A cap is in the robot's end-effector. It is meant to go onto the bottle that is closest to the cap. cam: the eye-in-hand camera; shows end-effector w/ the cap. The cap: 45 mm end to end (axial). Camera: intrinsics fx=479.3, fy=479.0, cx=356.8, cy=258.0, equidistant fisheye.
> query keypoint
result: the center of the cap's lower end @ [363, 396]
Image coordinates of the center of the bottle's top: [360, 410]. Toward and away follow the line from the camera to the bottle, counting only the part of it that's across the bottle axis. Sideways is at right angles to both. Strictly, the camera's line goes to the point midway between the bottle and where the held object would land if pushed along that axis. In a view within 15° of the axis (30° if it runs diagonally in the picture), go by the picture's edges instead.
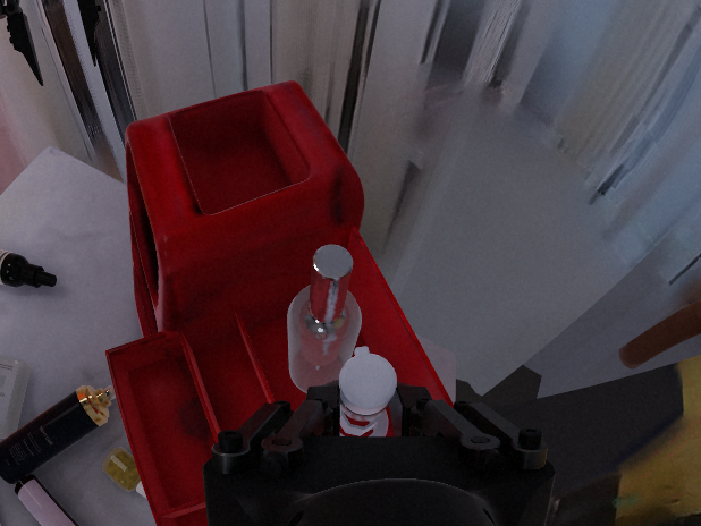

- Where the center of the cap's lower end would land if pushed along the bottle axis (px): [361, 400]
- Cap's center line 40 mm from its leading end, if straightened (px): [375, 372]
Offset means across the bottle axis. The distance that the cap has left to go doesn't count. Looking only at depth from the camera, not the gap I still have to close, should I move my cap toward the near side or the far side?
Toward the near side.
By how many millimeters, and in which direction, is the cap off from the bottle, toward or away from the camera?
5.2 mm away from the camera
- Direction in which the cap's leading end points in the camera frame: [-0.03, 0.43, 0.90]
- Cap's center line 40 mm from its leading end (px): [367, 382]
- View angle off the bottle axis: 15°
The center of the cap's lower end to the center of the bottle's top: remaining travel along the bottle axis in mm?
Can't tell exactly from nearly end-on: probably 4 to 30 mm. A side view would settle it.
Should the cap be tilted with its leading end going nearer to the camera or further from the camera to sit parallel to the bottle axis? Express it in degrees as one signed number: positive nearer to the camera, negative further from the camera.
+8
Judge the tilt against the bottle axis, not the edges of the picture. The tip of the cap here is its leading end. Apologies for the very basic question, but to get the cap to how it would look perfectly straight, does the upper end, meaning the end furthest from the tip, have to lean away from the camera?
Yes
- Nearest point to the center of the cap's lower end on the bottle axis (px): [362, 407]
